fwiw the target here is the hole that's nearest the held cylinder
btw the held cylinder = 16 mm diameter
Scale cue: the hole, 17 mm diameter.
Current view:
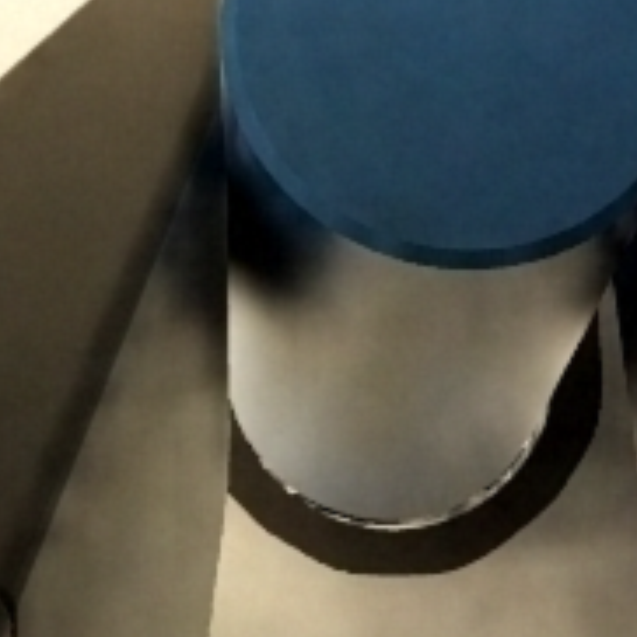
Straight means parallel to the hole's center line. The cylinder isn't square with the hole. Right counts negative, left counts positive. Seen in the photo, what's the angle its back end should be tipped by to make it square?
3°
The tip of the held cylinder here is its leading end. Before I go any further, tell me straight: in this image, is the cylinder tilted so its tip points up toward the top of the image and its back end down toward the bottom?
No
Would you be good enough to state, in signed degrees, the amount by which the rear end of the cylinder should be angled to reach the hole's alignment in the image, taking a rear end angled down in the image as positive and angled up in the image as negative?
+11°
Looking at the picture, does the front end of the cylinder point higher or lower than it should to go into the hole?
lower
